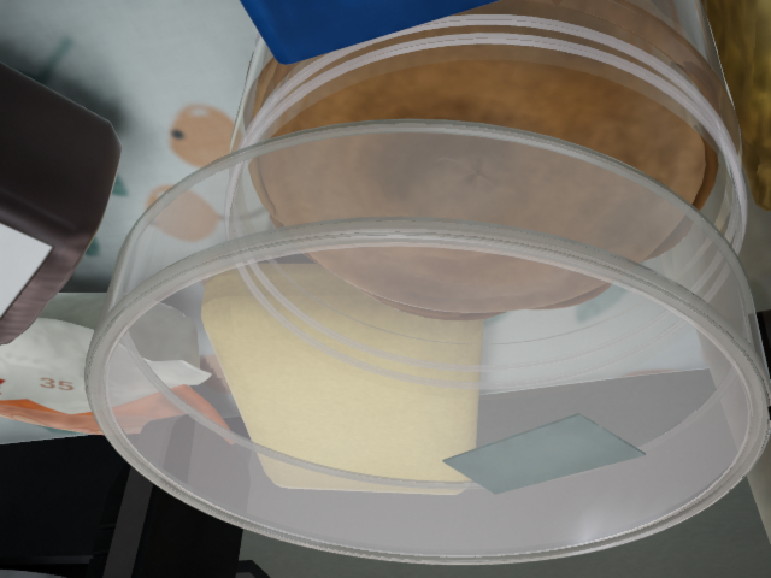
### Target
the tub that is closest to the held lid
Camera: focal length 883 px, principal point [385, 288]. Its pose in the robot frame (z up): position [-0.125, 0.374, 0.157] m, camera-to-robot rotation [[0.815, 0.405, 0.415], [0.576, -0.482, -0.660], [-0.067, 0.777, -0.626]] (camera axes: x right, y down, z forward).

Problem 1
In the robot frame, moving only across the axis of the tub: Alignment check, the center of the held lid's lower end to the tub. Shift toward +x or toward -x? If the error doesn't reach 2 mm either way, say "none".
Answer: +x

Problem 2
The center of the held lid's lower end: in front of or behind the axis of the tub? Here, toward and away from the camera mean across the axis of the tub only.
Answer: In front

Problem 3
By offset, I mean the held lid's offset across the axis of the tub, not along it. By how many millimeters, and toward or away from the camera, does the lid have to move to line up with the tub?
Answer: 7 mm away from the camera.

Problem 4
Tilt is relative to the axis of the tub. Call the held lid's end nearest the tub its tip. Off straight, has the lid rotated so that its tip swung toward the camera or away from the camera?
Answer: Toward the camera

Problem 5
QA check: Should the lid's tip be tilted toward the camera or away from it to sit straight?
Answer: The tip should be tilted 2° away from the camera.

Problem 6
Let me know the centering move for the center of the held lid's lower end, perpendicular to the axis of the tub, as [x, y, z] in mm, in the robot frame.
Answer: [10.2, -1.2, 0.0]

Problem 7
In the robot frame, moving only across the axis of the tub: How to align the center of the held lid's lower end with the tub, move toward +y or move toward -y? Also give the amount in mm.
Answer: -y, 1 mm

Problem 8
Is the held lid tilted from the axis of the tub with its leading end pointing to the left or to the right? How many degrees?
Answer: 0°

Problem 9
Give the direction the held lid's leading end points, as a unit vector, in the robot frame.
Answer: [-0.01, 0.03, -1.00]

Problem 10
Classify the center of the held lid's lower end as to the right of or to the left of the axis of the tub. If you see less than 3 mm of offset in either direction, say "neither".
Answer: Left

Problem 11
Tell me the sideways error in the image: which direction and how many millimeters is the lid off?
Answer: Left, 7 mm
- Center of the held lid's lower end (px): [425, 350]
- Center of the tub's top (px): [477, 252]
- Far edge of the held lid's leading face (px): [427, 483]
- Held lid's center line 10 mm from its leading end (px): [421, 415]
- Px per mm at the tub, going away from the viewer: 4.2
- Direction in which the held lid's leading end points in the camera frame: [0.07, -0.80, 0.60]

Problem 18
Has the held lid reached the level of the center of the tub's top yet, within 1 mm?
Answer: No
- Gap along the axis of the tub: 24 mm
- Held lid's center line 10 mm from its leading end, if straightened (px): [421, 414]
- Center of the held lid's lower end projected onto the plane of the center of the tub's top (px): [431, 220]
